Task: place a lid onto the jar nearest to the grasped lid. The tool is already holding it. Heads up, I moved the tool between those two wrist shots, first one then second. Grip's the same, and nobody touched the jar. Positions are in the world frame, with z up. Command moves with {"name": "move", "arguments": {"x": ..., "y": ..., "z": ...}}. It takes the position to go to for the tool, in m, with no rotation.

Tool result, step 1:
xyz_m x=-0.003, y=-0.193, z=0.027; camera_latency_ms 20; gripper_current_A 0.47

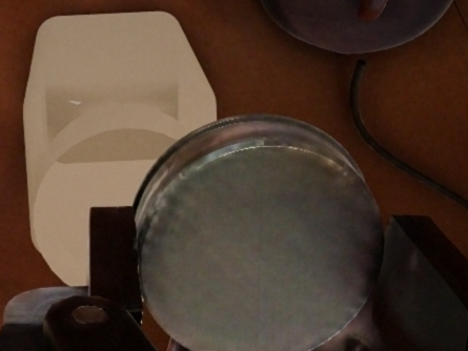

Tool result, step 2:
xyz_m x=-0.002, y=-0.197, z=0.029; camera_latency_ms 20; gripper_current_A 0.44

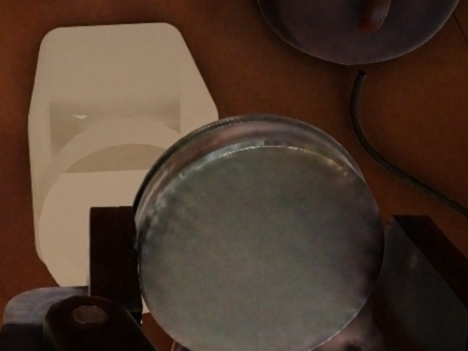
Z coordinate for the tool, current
0.029 m
